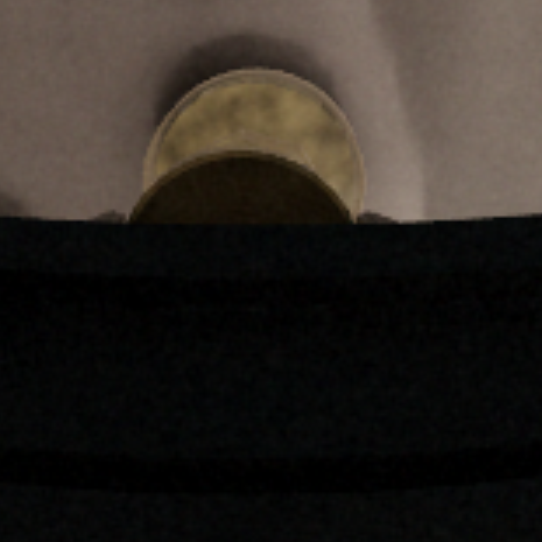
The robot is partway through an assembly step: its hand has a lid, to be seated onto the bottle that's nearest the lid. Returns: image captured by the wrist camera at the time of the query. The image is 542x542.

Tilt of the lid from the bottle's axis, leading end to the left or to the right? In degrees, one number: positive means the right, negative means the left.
-4

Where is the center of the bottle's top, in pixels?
(249, 211)

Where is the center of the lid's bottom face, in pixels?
(239, 257)

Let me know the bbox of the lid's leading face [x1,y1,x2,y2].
[123, 145, 355, 364]

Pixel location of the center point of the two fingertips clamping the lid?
(233, 235)

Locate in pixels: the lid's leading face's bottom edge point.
(239, 364)

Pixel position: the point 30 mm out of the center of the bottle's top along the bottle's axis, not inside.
(241, 251)

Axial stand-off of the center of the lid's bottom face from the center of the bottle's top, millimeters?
Can't tell exactly from nearly end-on: roughly 17 to 39 mm. A look from the side would help.

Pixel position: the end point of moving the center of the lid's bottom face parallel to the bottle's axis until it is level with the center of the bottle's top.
(248, 208)
